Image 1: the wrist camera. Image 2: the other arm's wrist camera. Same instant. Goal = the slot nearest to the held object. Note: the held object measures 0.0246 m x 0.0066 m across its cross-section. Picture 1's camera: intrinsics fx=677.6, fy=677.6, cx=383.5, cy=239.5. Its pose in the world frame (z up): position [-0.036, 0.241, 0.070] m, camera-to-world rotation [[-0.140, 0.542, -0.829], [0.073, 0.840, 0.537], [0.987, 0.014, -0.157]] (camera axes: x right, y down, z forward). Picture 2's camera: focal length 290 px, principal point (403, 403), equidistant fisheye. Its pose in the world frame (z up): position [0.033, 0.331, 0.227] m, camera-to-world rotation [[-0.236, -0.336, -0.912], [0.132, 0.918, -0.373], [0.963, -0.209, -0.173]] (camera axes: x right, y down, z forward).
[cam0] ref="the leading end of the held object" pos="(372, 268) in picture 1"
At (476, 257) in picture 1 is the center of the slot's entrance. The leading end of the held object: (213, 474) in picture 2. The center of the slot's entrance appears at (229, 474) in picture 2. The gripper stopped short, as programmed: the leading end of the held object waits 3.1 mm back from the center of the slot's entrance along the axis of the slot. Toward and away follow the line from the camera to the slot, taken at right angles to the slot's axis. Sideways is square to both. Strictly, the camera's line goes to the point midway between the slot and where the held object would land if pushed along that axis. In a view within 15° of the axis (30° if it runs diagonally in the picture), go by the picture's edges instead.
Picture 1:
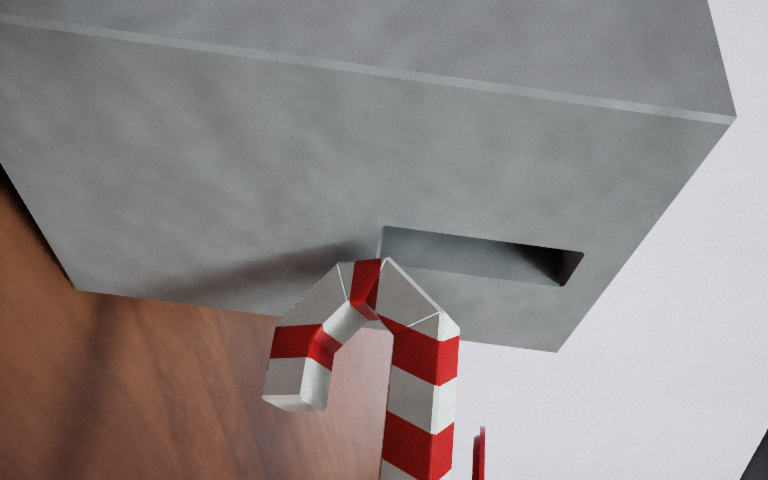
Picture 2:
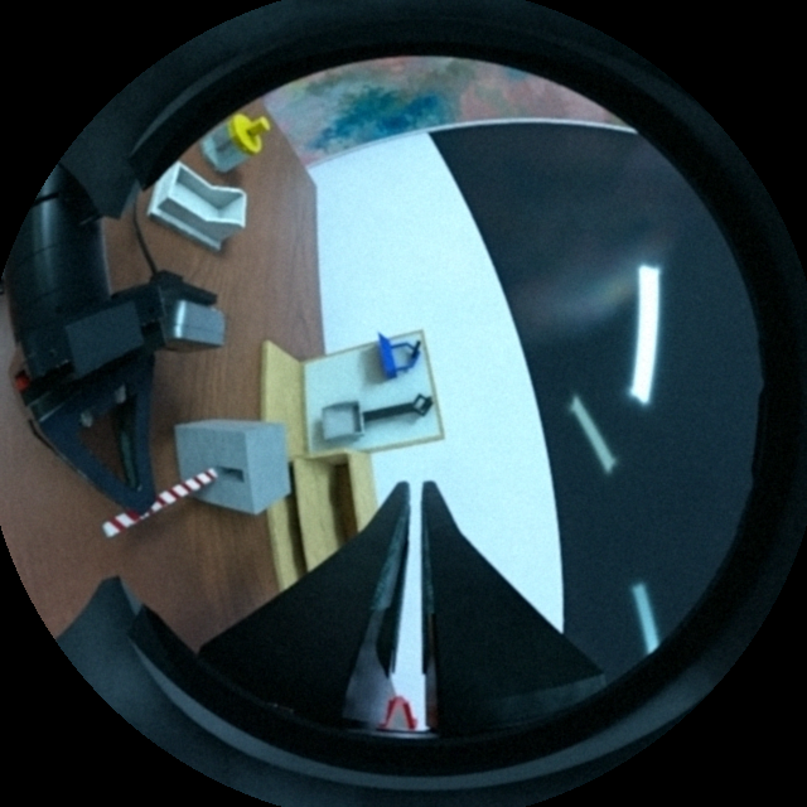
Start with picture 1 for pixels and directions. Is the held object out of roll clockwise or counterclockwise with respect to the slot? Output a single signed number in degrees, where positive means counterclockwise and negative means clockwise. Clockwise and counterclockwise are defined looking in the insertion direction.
29

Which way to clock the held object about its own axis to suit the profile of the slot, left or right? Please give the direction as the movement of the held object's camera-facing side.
right

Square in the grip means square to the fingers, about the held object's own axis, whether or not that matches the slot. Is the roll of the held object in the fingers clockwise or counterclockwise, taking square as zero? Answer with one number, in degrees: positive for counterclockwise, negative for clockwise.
28

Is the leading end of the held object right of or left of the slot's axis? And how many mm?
14.3 mm left

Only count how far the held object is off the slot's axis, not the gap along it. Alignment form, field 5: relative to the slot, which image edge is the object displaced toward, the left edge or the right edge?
Left edge

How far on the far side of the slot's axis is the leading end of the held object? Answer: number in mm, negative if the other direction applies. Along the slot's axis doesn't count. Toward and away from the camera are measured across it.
0.0

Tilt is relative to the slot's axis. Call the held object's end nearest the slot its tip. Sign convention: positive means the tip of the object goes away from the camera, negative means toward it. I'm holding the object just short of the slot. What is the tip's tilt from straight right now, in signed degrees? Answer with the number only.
-6

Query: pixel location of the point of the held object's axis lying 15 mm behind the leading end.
(358, 373)

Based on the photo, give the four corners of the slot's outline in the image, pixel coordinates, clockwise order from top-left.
(381, 224), (586, 252), (563, 287), (375, 262)

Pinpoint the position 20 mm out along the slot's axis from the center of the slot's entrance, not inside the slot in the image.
(472, 394)

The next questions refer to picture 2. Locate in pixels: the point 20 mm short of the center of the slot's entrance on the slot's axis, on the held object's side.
(210, 481)

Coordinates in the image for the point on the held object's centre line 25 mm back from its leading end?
(190, 487)

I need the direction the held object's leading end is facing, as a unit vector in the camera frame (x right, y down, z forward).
[0.16, -0.16, 0.97]

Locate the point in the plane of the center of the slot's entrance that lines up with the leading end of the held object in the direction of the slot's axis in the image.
(216, 473)

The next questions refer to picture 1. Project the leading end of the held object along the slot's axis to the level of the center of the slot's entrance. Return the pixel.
(374, 249)

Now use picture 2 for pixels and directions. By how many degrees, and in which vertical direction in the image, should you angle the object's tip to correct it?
5° down

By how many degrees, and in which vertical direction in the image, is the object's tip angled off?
5° up
